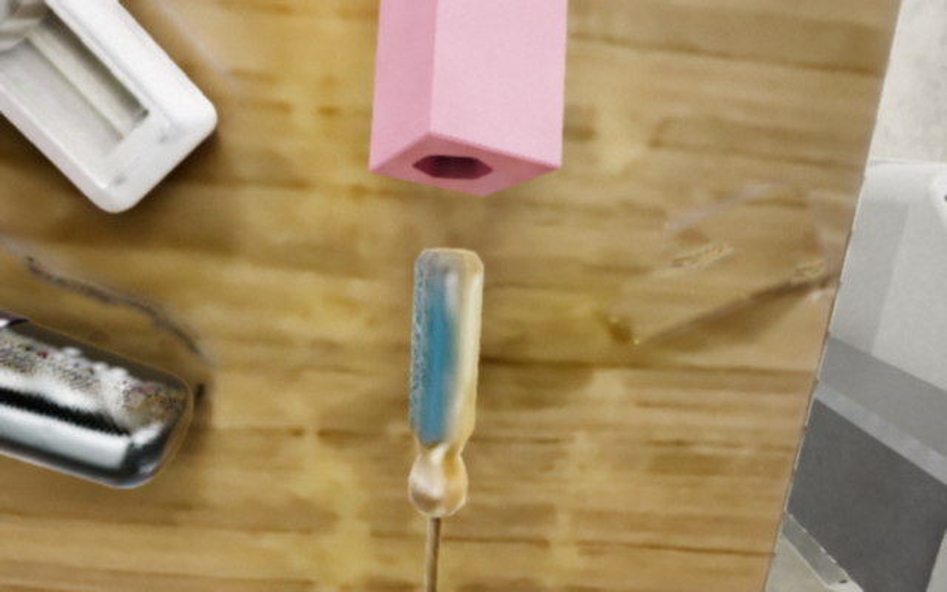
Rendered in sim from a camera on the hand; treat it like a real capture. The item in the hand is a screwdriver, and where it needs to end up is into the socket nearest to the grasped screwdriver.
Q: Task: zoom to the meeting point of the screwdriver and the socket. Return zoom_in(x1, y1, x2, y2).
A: zoom_in(240, 10, 750, 520)
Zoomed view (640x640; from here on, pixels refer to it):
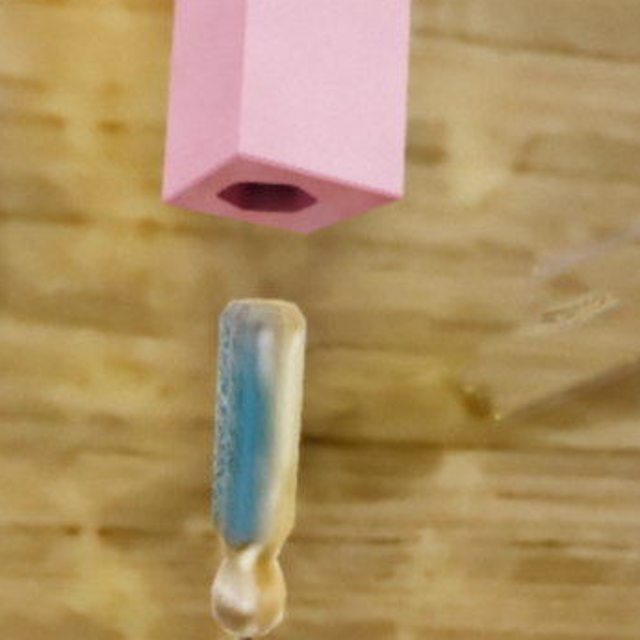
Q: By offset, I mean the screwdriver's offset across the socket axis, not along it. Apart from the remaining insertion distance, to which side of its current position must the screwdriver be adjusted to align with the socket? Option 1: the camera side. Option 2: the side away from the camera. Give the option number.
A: 1
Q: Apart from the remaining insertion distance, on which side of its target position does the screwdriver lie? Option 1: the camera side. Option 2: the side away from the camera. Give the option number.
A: 2
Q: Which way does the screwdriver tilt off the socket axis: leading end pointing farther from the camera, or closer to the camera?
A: closer
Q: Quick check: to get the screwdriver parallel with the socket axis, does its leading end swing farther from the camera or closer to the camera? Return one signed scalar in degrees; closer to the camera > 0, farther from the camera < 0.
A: -15
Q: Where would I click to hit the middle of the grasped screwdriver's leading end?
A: [264, 299]
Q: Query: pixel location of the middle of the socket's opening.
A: [267, 198]
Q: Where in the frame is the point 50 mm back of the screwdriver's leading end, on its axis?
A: [249, 591]
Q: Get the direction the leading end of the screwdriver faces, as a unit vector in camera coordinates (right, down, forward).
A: [0.06, -0.98, -0.18]
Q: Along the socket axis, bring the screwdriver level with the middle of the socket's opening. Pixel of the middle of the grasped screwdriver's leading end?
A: [269, 206]
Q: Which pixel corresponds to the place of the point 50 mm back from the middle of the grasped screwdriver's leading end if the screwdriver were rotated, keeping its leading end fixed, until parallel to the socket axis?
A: [246, 623]
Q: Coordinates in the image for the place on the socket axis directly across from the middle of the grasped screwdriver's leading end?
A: [262, 294]
